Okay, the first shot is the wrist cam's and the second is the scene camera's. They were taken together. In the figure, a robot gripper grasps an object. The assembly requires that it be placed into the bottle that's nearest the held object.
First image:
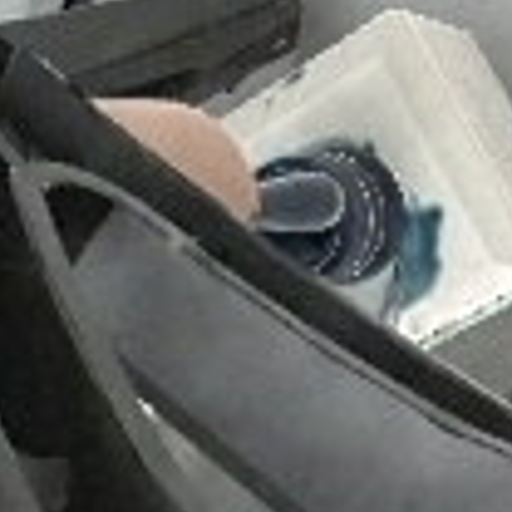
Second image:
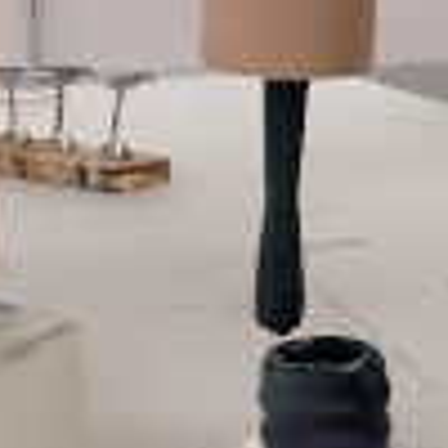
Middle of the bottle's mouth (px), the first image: [288, 221]
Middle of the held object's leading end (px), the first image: [326, 200]
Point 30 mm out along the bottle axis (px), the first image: [114, 244]
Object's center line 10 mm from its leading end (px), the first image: [269, 205]
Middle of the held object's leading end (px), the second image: [278, 332]
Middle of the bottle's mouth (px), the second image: [321, 351]
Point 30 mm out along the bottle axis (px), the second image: [313, 18]
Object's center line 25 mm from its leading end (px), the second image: [286, 62]
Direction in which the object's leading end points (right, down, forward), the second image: [-0.08, 0.97, 0.21]
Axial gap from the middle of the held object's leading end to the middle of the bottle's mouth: 1.3 mm
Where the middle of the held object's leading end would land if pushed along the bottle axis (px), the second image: [278, 346]
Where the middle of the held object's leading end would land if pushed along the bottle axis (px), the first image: [332, 199]
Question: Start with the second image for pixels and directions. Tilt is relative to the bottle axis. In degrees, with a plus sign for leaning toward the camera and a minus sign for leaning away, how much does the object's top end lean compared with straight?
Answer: +4°
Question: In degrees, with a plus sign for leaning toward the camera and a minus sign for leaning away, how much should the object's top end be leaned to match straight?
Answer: -4°
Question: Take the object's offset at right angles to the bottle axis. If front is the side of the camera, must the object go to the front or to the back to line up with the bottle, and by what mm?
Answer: To the front, 2.3 mm.
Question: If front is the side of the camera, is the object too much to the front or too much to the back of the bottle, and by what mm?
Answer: Too much to the back, 2.3 mm.
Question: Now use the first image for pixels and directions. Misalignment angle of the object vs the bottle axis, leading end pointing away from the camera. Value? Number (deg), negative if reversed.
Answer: -6
